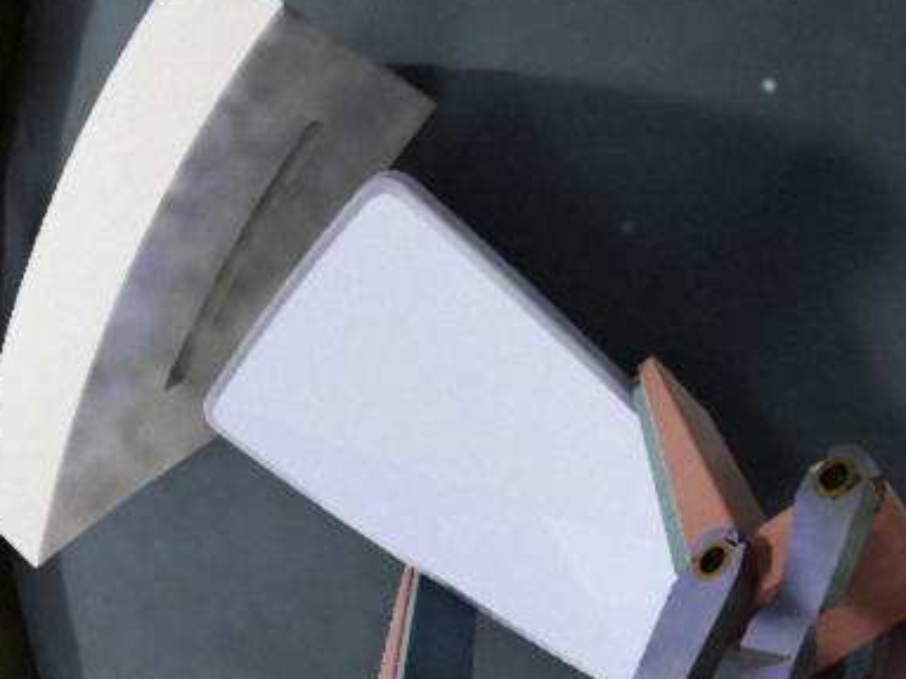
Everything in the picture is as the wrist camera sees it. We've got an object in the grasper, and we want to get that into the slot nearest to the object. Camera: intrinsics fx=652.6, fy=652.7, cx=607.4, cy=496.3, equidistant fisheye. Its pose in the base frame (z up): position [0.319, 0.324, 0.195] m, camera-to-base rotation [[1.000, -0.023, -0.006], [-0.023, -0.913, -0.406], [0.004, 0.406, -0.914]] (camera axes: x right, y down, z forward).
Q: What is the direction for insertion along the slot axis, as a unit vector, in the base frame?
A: [-0.75, 0.66, 0.00]
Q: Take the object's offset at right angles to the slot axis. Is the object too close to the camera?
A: Yes.
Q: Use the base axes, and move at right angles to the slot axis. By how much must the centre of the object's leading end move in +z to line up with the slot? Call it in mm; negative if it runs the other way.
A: -10.7
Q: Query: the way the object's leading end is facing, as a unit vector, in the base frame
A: [-0.65, 0.72, 0.24]
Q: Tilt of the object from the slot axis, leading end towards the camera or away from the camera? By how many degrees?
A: 15 degrees towards
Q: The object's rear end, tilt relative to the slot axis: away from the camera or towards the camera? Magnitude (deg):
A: 15 degrees away
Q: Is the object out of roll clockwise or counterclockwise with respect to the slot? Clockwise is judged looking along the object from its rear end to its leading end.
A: Counterclockwise
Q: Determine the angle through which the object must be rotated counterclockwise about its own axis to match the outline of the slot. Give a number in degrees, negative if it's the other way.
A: -7
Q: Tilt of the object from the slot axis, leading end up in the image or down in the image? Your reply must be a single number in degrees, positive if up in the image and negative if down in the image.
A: 1
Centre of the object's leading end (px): [276, 294]
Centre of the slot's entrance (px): [234, 261]
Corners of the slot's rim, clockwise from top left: [311, 119], [329, 124], [182, 382], [161, 393]
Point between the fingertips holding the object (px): [544, 473]
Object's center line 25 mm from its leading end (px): [367, 367]
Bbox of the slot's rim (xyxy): [161, 119, 329, 393]
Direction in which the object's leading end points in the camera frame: [-0.66, -0.55, -0.51]
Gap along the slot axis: 17.5 mm
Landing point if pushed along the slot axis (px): [218, 249]
